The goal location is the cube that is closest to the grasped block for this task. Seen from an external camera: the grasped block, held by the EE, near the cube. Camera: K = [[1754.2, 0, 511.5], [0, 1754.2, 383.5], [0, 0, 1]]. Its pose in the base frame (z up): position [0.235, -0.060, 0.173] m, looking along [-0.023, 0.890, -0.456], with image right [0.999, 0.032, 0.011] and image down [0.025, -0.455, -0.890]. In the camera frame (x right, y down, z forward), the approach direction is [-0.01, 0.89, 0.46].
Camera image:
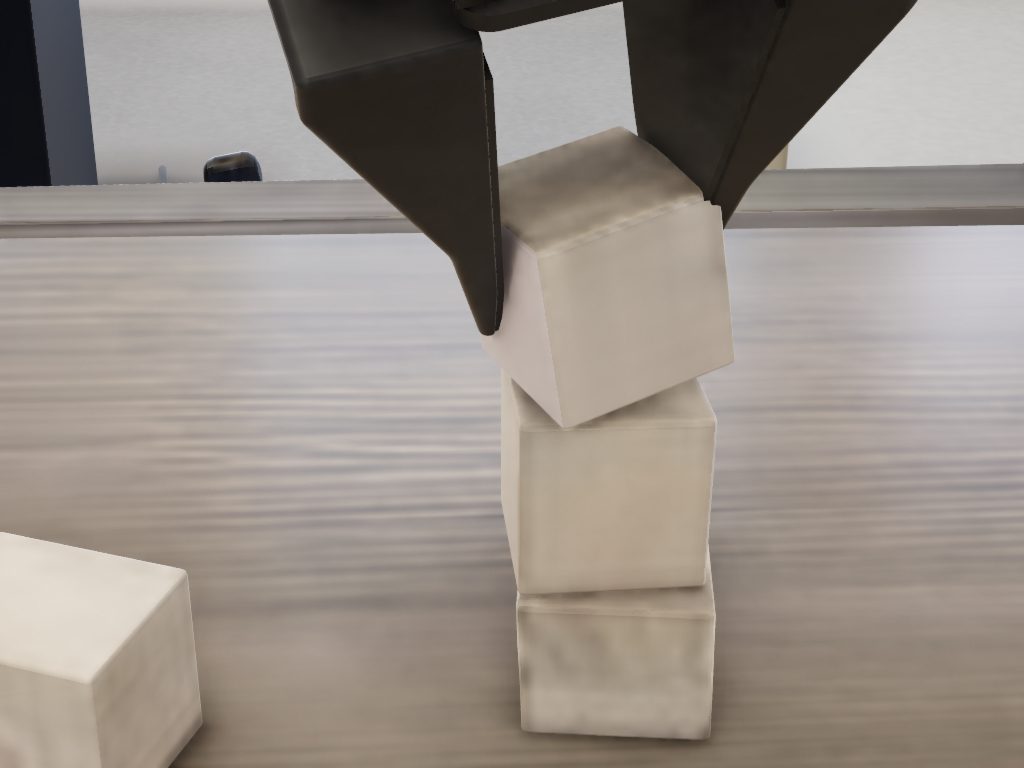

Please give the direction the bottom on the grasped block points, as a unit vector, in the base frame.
[0.15, 0.08, -0.98]
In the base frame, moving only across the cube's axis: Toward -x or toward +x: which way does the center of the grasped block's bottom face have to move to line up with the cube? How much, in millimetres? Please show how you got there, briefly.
Move to the right ≈ 0.0 mm, along [1.00, -0.03, 0.00]
Move further from the camera ≈ 0.5 mm, along [0.03, 1.00, 0.00]
x: 0.0 × 1.0 + 0.5 × 0.03 = 0.0 mm
=> 0.0 mm
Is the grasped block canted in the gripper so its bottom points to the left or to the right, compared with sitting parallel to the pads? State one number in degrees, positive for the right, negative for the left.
0
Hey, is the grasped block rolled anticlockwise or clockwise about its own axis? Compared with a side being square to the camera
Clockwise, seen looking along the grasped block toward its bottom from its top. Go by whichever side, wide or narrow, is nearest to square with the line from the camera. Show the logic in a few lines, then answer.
Across its bottom, its midline runs from x=519, y=387 to x=689, y=323
Square to the camera, that would run from x=510, y=368 to x=702, y=341
So it's rolled about 24° anticlockwise
=> Anticlockwise
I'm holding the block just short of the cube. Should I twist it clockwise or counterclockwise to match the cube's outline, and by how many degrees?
Clockwise, 20 degrees.
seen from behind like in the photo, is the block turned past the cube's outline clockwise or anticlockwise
anticlockwise
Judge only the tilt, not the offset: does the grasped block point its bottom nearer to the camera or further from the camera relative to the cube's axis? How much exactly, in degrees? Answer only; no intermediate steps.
Further, 5°
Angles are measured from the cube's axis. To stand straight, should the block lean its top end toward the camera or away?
away
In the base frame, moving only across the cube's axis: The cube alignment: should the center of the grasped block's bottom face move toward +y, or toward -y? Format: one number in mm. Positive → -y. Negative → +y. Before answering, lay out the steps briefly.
Move to the right ≈ 0.0 mm, along [1.00, -0.03, 0.00]
Move further from the camera ≈ 0.5 mm, along [0.03, 1.00, 0.00]
y: 0.0 × -0.03 + 0.5 × 1.0 = 0.5 mm
=> -0.5
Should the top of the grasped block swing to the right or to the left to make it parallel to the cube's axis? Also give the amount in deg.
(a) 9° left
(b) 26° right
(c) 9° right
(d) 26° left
c
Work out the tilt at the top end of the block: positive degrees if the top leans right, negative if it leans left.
-9°
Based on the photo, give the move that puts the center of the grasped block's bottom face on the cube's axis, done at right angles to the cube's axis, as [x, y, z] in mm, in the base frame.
[0.0, 0.5, 0.0]
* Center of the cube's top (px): x=605, y=376
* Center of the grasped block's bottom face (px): x=606, y=355
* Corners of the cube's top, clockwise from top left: x=500, y=337, x=683, y=331, x=719, y=419, x=518, y=426
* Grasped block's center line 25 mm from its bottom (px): x=585, y=206
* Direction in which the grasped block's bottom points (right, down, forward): [0.14, 0.84, 0.52]
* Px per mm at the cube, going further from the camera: 3.0
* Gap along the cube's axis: 3.9 mm
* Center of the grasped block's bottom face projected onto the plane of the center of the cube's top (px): x=605, y=378
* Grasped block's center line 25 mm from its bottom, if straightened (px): x=612, y=199
